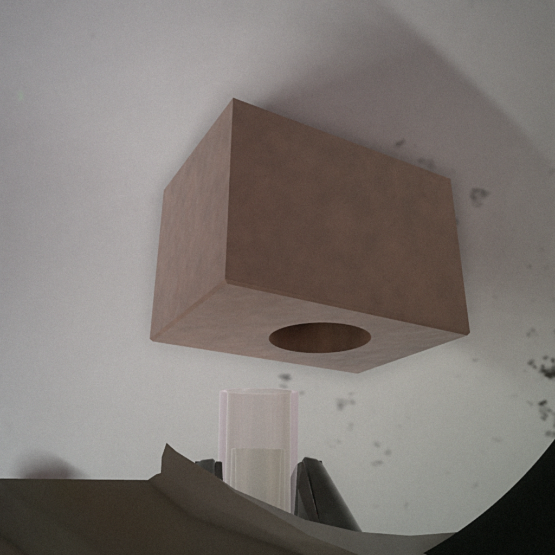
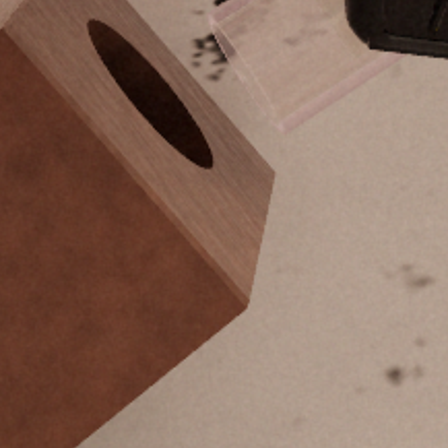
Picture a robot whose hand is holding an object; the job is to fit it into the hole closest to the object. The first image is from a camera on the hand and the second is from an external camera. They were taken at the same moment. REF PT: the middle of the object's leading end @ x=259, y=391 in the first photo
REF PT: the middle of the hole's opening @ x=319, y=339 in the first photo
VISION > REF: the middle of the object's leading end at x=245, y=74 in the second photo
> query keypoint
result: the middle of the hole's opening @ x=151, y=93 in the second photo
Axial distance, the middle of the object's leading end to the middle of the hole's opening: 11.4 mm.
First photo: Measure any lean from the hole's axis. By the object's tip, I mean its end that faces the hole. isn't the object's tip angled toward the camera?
yes
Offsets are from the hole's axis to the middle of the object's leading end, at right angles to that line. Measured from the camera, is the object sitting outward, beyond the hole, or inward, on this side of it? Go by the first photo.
Inward
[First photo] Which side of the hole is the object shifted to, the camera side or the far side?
The camera side, 3.1 mm.
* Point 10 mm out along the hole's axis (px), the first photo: x=320, y=387
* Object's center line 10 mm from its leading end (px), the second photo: x=326, y=22
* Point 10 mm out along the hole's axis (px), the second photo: x=221, y=35
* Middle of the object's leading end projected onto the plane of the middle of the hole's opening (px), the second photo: x=162, y=142
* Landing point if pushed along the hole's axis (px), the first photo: x=260, y=334
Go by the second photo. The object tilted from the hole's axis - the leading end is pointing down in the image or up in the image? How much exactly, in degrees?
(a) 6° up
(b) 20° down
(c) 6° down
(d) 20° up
a
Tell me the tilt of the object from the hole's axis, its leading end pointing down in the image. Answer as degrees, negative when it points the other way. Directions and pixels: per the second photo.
-6
